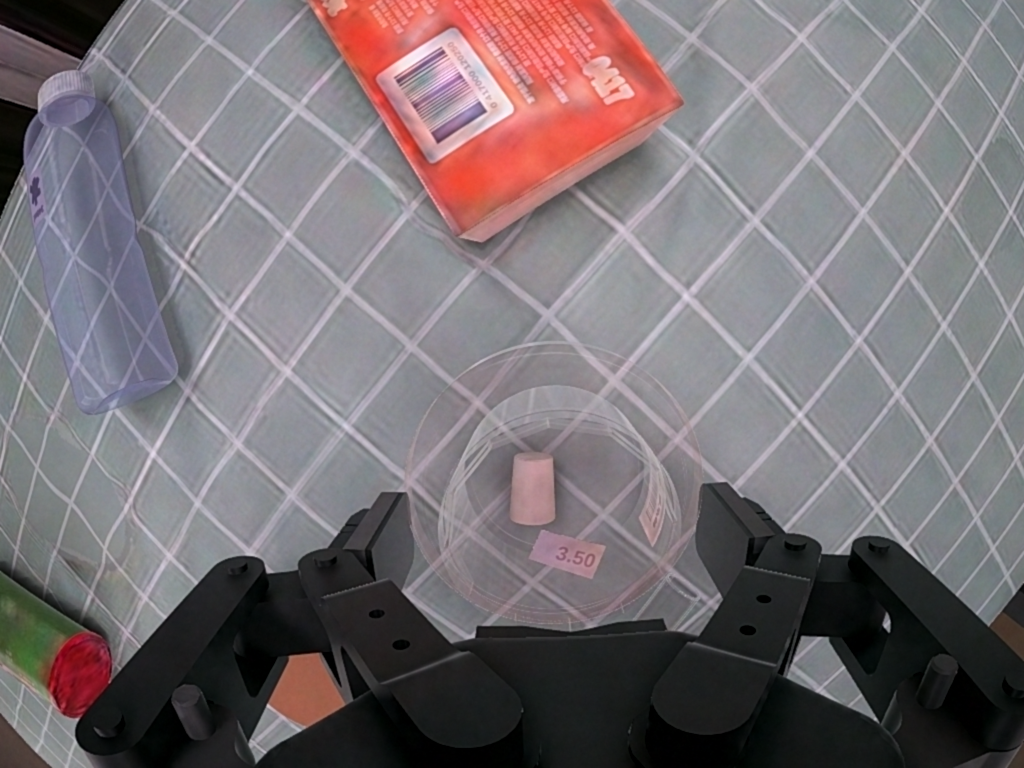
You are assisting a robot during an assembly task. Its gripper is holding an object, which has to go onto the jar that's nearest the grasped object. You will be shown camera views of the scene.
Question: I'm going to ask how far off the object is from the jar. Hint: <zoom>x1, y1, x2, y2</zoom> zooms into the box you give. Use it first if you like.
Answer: <zoom>260, 160, 810, 710</zoom>
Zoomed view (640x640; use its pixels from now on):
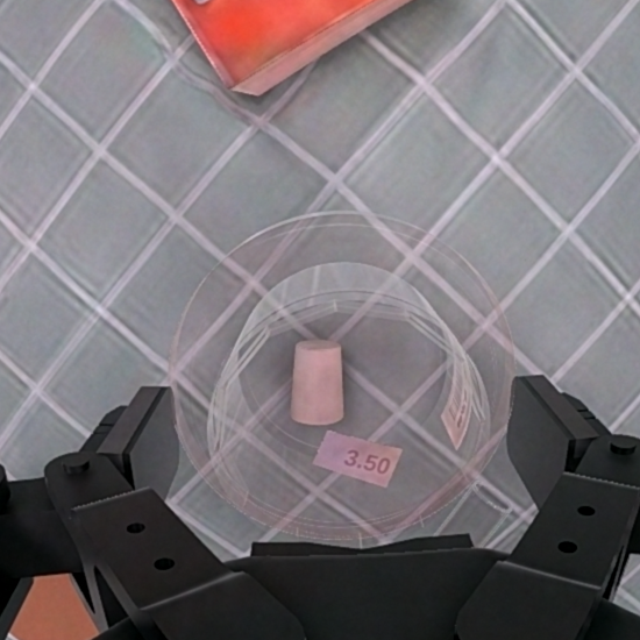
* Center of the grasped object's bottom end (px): (342, 379)
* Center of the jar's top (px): (349, 440)
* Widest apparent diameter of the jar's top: 270 px
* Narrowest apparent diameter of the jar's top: 239 px
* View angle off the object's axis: 21°
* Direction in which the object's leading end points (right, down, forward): [0.04, -0.16, 0.99]
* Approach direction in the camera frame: [0.04, -0.16, 0.99]
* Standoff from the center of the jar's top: 10.4 mm
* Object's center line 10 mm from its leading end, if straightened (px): (343, 394)
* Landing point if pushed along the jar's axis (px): (340, 365)

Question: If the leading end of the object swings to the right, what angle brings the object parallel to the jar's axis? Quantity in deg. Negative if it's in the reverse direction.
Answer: 0

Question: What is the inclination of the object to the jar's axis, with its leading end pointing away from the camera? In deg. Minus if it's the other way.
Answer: 0

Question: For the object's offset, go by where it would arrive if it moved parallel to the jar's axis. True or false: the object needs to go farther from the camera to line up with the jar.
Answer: True

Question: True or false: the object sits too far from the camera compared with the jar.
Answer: False
